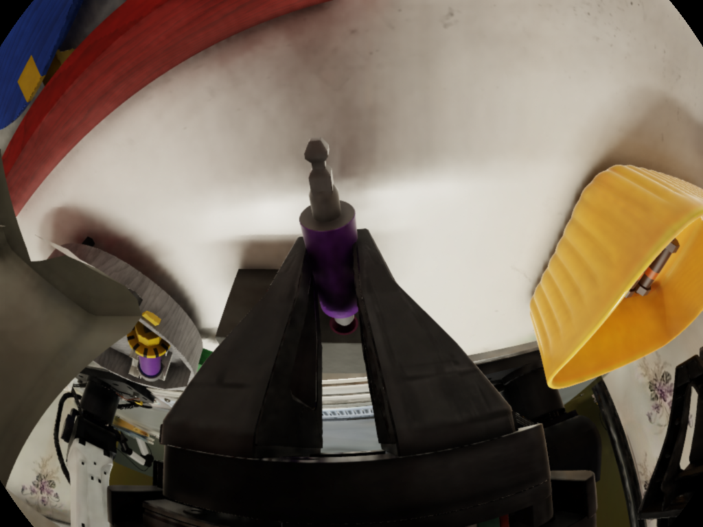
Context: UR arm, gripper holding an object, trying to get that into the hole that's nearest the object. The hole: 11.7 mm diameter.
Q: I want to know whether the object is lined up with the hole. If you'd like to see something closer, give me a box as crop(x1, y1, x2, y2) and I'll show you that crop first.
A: crop(290, 260, 390, 360)
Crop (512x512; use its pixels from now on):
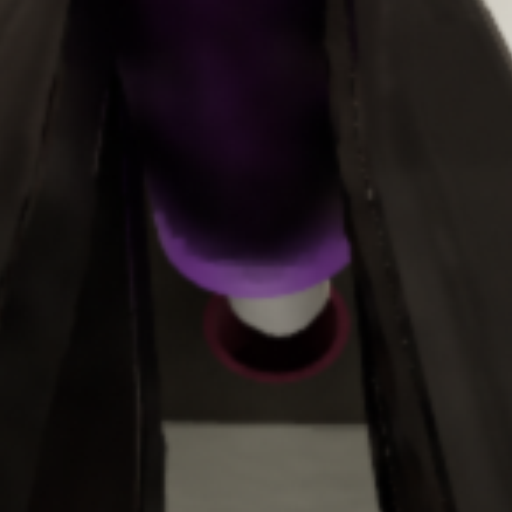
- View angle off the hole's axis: 35°
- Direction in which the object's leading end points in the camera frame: [0.08, 0.72, 0.69]
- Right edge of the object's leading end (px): (323, 306)
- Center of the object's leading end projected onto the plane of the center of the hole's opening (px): (281, 345)
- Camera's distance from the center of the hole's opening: 13.8 cm
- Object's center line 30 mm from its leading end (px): (242, 77)

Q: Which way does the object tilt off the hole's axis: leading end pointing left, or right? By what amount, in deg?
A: Right, 6°

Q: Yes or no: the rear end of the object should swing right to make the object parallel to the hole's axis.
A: Yes
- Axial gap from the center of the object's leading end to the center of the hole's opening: 6 mm
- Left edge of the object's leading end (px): (240, 309)
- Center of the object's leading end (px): (282, 308)

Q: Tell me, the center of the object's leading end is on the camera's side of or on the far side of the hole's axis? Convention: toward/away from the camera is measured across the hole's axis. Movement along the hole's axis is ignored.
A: Camera's side

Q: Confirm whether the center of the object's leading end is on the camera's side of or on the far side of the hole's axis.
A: Camera's side
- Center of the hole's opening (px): (276, 321)
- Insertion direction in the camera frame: [-0.03, 0.74, 0.68]
